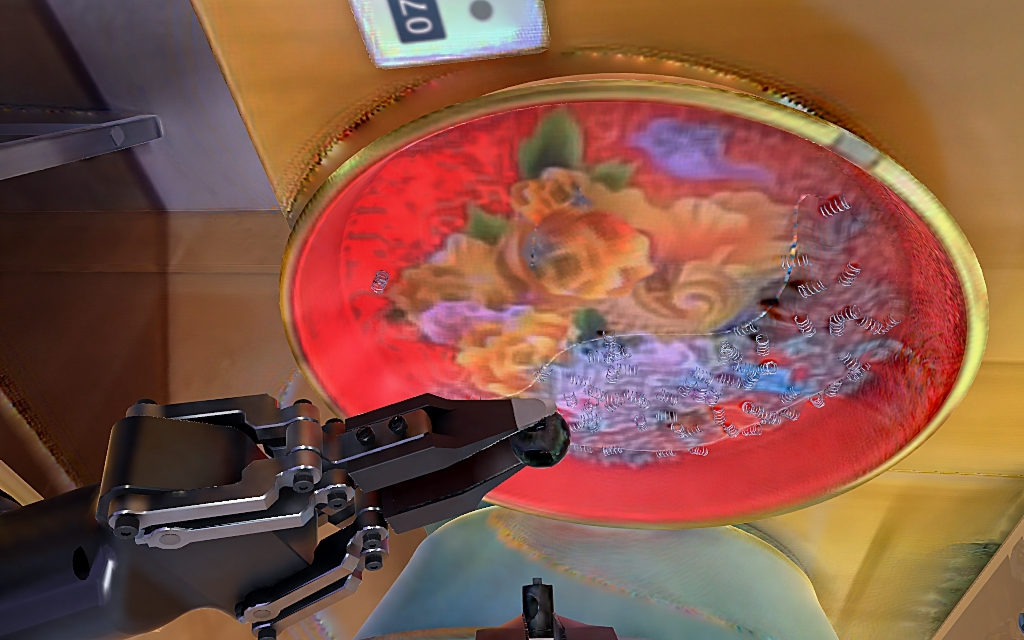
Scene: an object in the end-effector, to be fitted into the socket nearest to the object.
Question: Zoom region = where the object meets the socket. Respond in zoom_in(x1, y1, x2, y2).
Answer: zoom_in(420, 380, 680, 640)
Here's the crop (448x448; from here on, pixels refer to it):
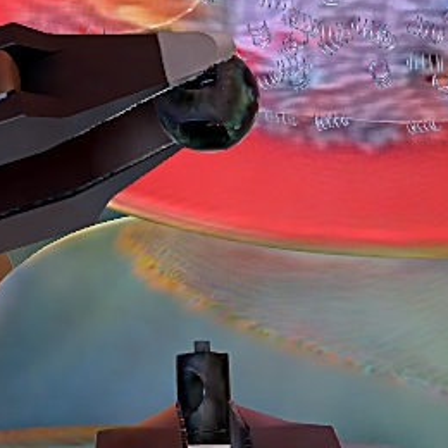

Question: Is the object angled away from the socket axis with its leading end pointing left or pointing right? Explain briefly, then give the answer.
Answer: Leading end at [201, 341]
10 mm back along its center line: [204, 409]
If it were straight, that would be at [194, 405]
The difference has a component of 10.2 px right
At about 6.63 px/mm, that's 10.2 / 6.63 = 1.5 mm
Its back end leans asin(1.5 / 10) = 9° that way, so its leading end points left
=> Left

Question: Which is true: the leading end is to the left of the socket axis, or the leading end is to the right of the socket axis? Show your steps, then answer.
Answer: Leading end at [201, 341], socket at [203, 134]
Gap along the axis ≈ 35.2 mm
Pushed straight in, it lands at [223, 143]
Its miss has a component of 21.3 px right
Scale that way ≈ 5.89 px/mm
Offset = 21.3 / 5.89 = 3.6 mm
=> Right

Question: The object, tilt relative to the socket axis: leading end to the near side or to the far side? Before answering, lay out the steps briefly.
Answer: If it were straight, the object would be seen about 68° from end-on
It's seen about 82° from end-on
Its back end leans 82 - 68 = 14° to the far side, so its leading end points to the near side
=> Near side

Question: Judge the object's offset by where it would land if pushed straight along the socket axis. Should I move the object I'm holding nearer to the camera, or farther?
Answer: I should move it nearer.

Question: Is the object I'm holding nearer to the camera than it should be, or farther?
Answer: It's farther than it should be.
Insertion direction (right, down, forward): [0.12, -0.76, 0.63]
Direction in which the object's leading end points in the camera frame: [-0.03, -0.90, 0.43]
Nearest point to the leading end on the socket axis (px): [179, 333]
